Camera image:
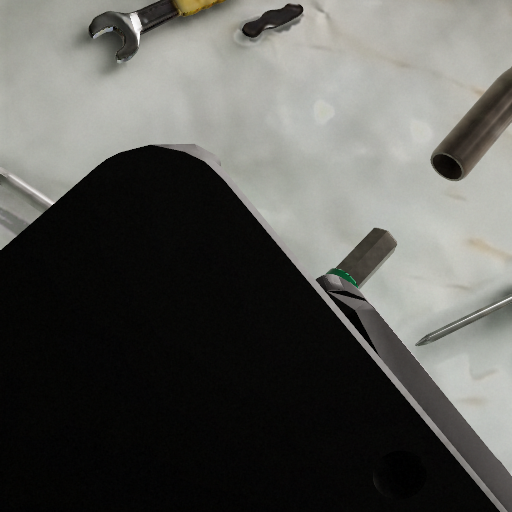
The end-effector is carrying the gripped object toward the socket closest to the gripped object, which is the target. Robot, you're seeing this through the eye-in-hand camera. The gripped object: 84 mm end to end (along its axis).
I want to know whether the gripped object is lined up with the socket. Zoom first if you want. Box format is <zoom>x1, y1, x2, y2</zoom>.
<zoom>320, 120, 500, 300</zoom>
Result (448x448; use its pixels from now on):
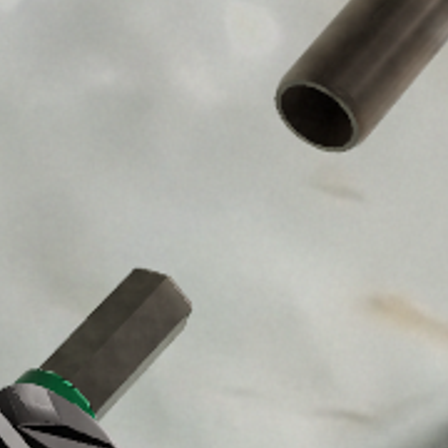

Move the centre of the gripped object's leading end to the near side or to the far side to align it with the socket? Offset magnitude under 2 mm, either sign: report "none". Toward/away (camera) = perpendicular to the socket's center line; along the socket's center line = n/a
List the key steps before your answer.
Leading end at (163, 294), socket at (316, 116)
Gap along the axis ≈ 31.1 mm
Pushed straight in, it lands at (317, 114)
Its miss has a component of 2.5 px to the near side
Scale that way ≈ 4.98 px/mm
Offset = 2.5 / 4.98 = 0.5 mm
So: none

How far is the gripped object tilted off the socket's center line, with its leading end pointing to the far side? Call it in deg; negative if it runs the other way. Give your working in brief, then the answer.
Leading end at (163, 294)
10 mm back along its center line: (109, 351)
If it were straight, that would be at (110, 356)
The difference has a component of 3.1 px to the near side
At about 3.54 px/mm, that's 3.1 / 3.54 = 0.9 mm
Its back end leans asin(0.9 / 10) = 5° that way, so its leading end points to the far side
So: 5
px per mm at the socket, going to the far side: 5.0
